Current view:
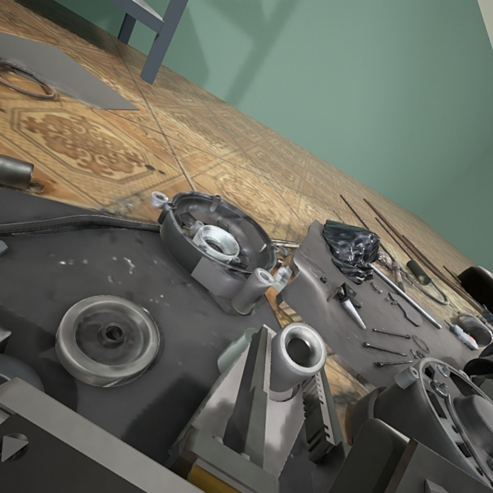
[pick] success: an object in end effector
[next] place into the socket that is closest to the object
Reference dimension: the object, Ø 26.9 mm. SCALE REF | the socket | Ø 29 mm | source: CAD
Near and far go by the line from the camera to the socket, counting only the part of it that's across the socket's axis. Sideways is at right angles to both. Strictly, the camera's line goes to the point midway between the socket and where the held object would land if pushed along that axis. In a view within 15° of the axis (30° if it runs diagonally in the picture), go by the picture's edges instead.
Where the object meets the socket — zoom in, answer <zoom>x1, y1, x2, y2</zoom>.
<zoom>200, 300, 330, 430</zoom>
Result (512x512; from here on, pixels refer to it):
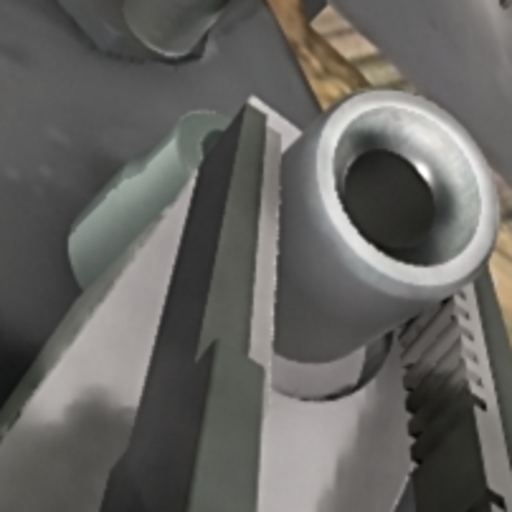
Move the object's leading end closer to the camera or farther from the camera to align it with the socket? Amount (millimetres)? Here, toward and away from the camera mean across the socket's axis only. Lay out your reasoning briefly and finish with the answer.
Leading end at [301, 265], socket at [302, 295]
Gap along the axis ≈ 1.4 mm
Pushed straight in, it lands at [298, 269]
Its miss has a component of 14.9 px farther from the camera
Scale that way ≈ 6.0 px/mm
Offset = 14.9 / 6.0 = 2.5 mm
=> 2.5 mm closer
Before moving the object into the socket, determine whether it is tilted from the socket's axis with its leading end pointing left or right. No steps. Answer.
Left
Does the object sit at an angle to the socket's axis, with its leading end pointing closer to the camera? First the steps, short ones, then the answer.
Leading end at [301, 265]
30 mm back along its center line: [391, 196]
If it were straight, that would be at [382, 177]
The difference has a component of 6.8 px closer to the camera
At about 6.3 px/mm, that's 6.8 / 6.3 = 1.1 mm
Its back end leans asin(1.1 / 30) = 2° that way, so its leading end points farther from the camera
=> No
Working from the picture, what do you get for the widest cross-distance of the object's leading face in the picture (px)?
195
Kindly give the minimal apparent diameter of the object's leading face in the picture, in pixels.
160
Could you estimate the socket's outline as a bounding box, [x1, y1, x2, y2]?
[207, 200, 394, 401]
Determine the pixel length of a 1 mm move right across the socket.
7.3
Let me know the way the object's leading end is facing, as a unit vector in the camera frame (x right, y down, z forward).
[-0.31, 0.60, 0.74]
